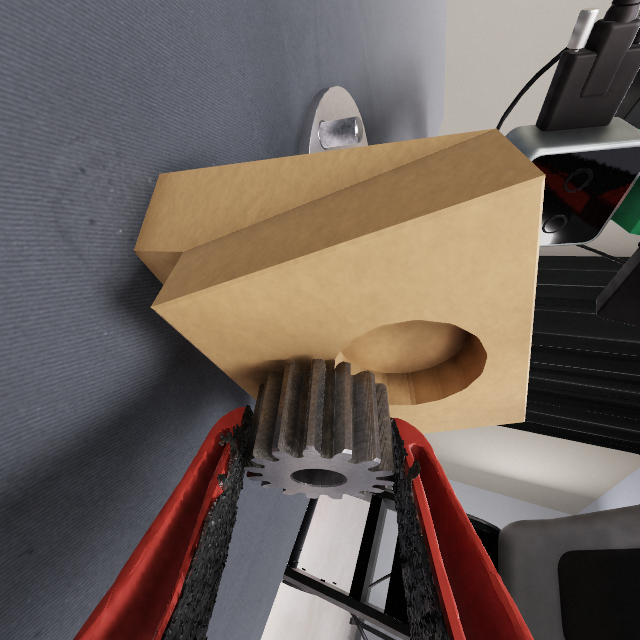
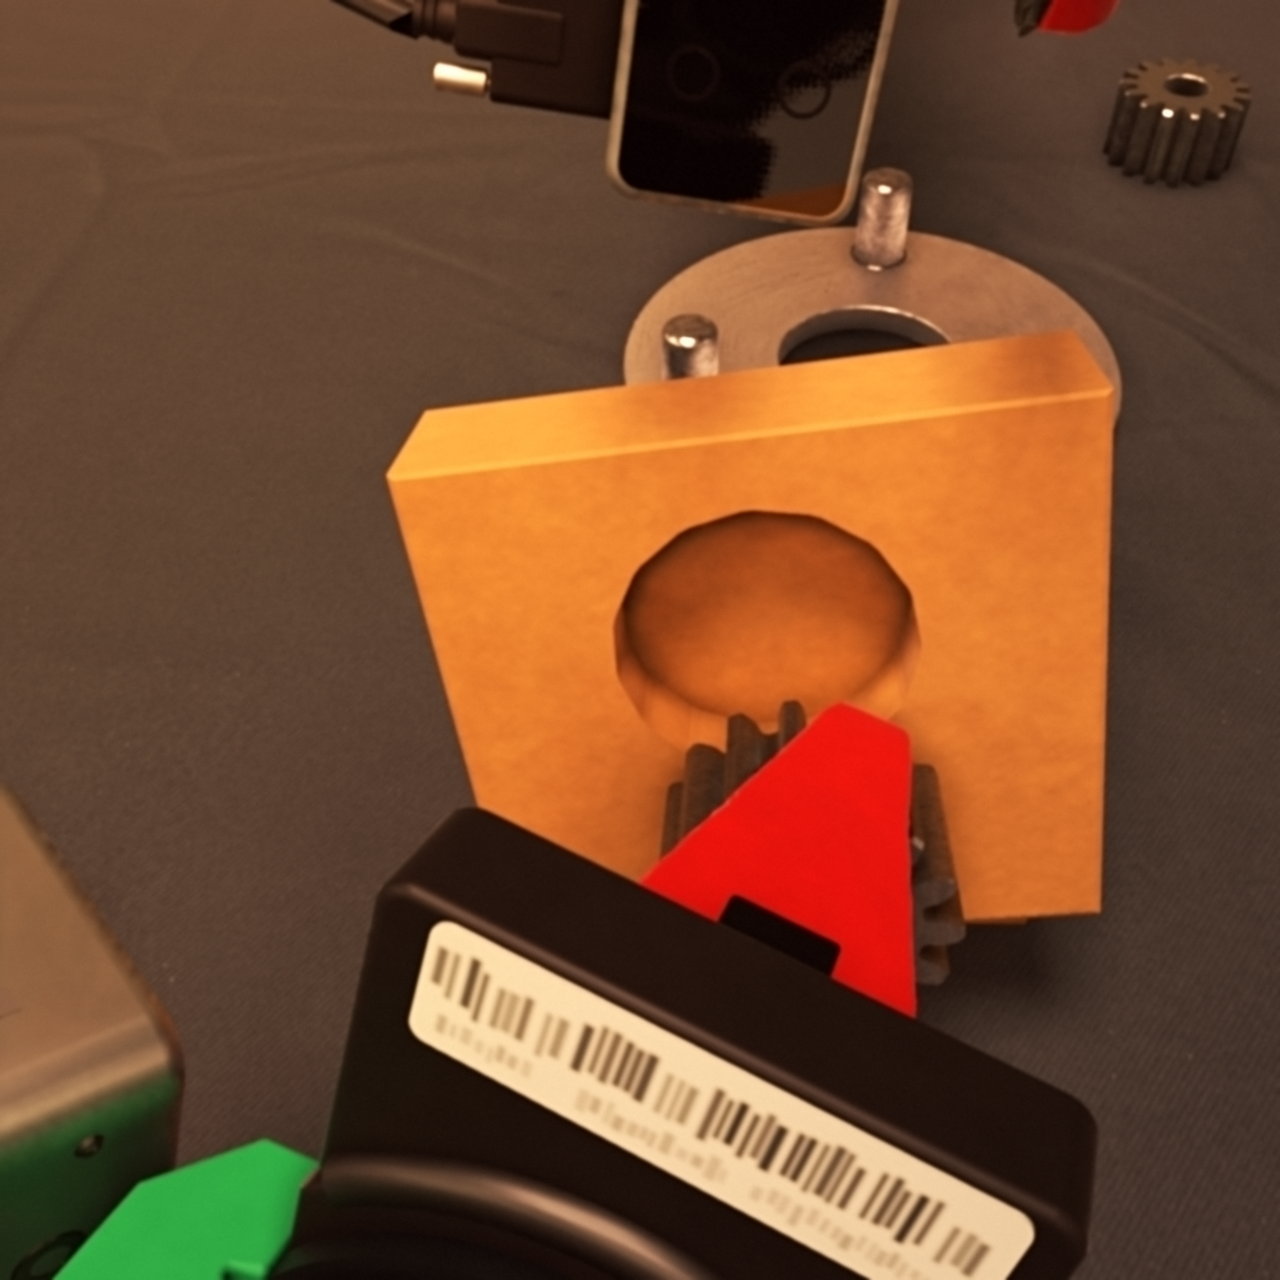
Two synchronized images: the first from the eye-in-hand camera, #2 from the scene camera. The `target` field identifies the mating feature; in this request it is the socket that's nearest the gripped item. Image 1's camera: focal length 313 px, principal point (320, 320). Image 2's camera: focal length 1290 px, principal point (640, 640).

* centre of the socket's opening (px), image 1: (407, 370)
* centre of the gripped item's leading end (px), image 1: (323, 395)
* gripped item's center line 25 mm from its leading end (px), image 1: (318, 476)
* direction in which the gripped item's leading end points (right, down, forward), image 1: [0.06, -0.72, 0.69]
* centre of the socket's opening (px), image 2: (765, 649)
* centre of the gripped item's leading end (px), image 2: (803, 812)
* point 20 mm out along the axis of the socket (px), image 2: (765, 728)
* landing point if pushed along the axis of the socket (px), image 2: (803, 804)
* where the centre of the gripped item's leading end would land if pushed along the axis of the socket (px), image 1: (323, 390)

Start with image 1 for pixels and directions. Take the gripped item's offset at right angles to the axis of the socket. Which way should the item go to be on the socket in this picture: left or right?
right

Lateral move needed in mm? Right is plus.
26.4 mm

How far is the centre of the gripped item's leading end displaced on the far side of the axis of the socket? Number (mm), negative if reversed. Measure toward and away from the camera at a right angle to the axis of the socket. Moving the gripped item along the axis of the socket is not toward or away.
10.6

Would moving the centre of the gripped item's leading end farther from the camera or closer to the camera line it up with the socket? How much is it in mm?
closer, 10.6 mm

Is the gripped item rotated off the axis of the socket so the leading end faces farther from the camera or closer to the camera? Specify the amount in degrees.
farther, 0.6 deg

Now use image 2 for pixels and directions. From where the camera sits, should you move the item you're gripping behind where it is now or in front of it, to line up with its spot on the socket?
In front

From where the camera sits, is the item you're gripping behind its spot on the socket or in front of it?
Behind

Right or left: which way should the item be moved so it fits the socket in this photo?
left

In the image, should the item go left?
Yes
